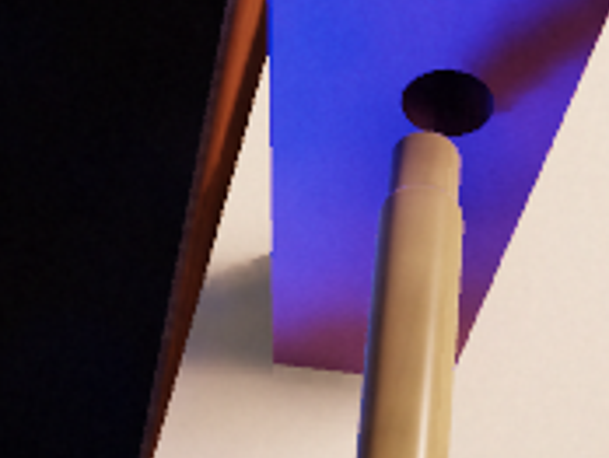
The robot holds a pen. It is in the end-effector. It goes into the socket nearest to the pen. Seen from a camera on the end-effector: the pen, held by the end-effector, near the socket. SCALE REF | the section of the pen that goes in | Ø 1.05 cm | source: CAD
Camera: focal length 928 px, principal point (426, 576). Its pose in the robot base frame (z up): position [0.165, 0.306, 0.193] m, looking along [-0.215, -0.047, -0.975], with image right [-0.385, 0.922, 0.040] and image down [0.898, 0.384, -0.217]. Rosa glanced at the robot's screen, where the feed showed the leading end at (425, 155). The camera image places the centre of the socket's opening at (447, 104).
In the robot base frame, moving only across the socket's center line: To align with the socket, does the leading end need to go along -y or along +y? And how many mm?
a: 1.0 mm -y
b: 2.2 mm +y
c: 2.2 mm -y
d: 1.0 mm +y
b

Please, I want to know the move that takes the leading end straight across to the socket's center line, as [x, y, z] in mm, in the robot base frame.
[-0.8, 2.2, 4.0]

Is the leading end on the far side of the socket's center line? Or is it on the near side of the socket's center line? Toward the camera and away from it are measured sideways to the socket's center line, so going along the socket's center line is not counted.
Far side

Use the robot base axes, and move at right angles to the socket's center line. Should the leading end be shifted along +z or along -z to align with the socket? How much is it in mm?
+z, 4.0 mm

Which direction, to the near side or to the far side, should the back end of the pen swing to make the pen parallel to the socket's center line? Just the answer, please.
Far side

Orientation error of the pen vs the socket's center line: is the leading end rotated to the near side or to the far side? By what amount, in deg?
Far side, 7 degrees

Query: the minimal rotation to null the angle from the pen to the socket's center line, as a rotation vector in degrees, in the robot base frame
[-2, 7, 0]

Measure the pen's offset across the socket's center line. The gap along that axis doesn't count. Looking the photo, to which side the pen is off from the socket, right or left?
Left

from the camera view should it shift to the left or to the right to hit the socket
to the right
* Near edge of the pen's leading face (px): (427, 128)
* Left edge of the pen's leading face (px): (390, 153)
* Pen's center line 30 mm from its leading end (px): (410, 356)
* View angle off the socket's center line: 50 degrees
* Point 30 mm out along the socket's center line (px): (433, 323)
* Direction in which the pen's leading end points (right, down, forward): [0.06, -0.94, 0.34]
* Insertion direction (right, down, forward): [0.06, -0.97, 0.22]
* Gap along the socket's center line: 4.5 mm
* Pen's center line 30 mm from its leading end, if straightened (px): (410, 371)
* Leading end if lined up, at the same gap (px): (445, 136)
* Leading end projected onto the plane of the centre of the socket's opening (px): (427, 125)
